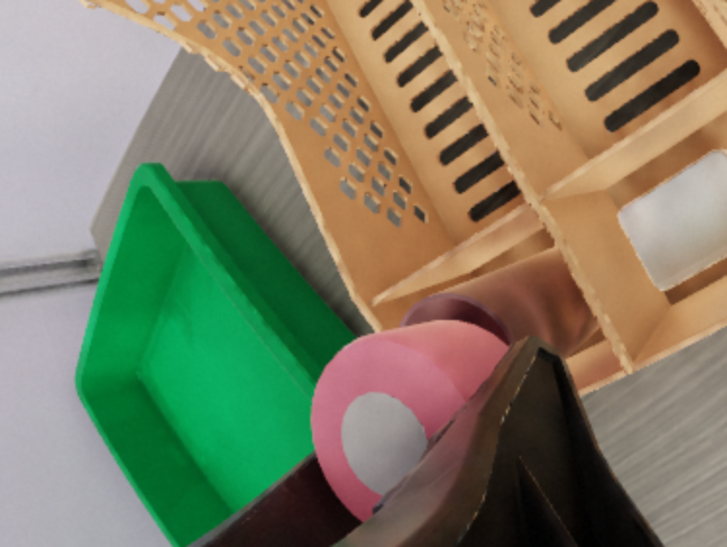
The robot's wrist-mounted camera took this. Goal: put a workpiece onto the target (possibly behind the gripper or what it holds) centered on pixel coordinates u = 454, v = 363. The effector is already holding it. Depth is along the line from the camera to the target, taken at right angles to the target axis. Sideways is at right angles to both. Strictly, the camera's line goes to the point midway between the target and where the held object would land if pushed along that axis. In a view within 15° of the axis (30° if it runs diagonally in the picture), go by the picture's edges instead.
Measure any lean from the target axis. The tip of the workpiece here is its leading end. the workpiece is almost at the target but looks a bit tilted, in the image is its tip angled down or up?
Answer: its tip is angled down.

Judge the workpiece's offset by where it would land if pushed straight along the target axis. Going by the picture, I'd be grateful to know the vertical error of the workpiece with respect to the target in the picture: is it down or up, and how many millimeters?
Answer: Down, 11.1 mm

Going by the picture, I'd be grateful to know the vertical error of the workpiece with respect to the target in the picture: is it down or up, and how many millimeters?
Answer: Down, 11.1 mm

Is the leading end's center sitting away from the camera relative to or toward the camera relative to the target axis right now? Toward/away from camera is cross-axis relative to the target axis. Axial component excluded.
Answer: toward

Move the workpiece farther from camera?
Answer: Yes

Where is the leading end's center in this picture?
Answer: [453, 415]

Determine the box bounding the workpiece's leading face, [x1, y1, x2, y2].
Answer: [377, 320, 543, 504]

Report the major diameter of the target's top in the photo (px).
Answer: 143

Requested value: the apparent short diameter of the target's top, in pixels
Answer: 118

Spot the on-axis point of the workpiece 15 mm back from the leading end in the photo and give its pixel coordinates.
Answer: [414, 433]

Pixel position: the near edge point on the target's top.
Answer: [506, 326]

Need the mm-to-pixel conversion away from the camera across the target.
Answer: 2.9

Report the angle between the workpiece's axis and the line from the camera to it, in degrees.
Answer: 36

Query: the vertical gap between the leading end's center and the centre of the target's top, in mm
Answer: 32.8

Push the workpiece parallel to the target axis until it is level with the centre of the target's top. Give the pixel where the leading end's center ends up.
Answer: [512, 371]
